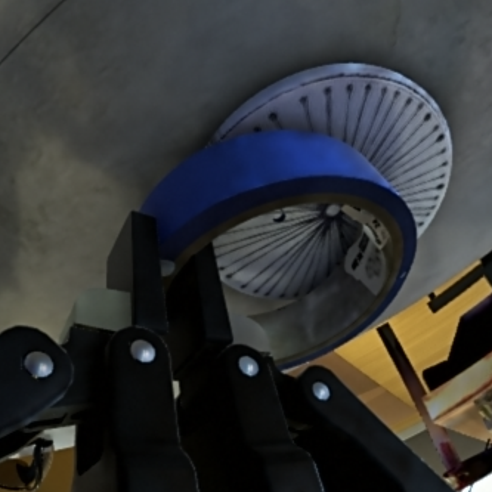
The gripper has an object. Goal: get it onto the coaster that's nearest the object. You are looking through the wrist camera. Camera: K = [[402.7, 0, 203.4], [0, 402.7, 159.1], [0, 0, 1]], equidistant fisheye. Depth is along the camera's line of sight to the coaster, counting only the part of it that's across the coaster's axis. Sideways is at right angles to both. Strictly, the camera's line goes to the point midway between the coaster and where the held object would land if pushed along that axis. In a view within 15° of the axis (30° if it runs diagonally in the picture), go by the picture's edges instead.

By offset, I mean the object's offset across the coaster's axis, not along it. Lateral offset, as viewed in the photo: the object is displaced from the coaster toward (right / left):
Left

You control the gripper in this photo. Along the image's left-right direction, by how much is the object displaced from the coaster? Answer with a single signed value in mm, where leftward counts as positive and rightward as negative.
+29.6 mm

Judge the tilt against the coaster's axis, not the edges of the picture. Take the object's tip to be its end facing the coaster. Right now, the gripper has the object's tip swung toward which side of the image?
Left

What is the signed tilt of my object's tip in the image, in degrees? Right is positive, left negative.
-3°

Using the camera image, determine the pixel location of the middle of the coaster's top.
(334, 208)

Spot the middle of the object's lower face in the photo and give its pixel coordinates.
(261, 249)

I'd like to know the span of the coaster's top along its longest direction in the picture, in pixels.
282

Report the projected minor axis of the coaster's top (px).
207

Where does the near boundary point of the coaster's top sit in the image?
(289, 85)

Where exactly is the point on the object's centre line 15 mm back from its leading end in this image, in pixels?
(274, 280)

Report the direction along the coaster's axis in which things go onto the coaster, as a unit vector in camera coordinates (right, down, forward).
[-0.11, -0.52, 0.84]

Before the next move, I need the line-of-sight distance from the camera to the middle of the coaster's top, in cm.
14.7 cm

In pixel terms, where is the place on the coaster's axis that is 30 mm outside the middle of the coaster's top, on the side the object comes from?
(368, 268)

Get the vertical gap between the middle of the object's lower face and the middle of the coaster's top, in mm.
3.8

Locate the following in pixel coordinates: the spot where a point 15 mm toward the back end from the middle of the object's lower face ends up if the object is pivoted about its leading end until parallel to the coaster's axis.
(271, 281)

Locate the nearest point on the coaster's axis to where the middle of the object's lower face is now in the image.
(338, 215)

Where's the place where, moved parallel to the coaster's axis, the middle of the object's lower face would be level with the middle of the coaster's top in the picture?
(259, 242)
